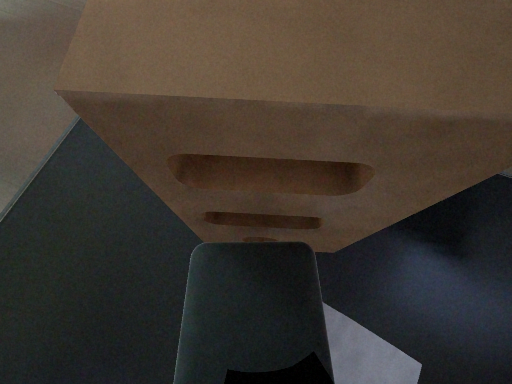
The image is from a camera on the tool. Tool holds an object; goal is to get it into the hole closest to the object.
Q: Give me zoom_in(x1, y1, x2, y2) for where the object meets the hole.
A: zoom_in(160, 114, 430, 384)
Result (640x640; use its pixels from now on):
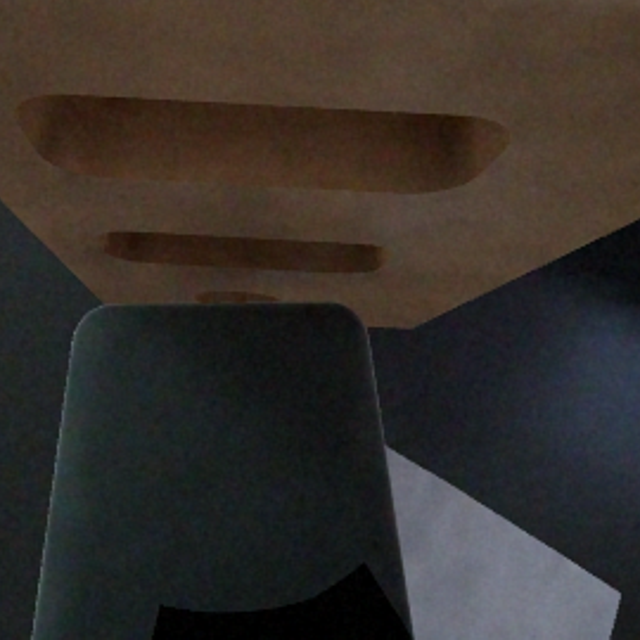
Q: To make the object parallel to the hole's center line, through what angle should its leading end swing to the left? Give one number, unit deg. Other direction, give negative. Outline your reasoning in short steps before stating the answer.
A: Leading end at (221, 315)
50 mm back along its center line: (222, 552)
If it were straight, that would be at (207, 549)
The difference has a component of 15.2 px to the right
At about 4.88 px/mm, that's 15.2 / 4.88 = 3.1 mm
Its back end leans asin(3.1 / 50) = 4° that way, so its leading end points to the left
=> -4
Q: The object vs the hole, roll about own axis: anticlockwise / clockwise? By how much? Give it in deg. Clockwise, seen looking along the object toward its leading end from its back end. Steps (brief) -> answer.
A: Across its leading end, its midline runs from (99, 316) to (342, 314)
Matched to the hole, that would run from (99, 315) to (341, 314)
So it's rolled about 1° anticlockwise
=> Anticlockwise, 1°
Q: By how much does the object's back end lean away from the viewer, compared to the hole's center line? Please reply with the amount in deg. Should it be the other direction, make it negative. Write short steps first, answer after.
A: If it were straight, the object would be seen about 81° from end-on
It's seen about 65° from end-on
Its back end leans 81 - 65 = 16° toward the viewer, so its leading end points away from the viewer
=> -16
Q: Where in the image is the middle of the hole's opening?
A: (243, 254)
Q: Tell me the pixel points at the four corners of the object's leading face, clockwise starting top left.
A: (92, 297), (348, 295), (336, 330), (105, 333)
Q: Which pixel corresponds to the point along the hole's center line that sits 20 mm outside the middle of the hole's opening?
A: (239, 339)
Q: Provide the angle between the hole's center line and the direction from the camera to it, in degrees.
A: 76°
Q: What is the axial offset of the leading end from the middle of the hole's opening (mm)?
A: 13.8 mm
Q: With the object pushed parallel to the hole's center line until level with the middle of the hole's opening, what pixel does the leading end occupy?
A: (224, 259)
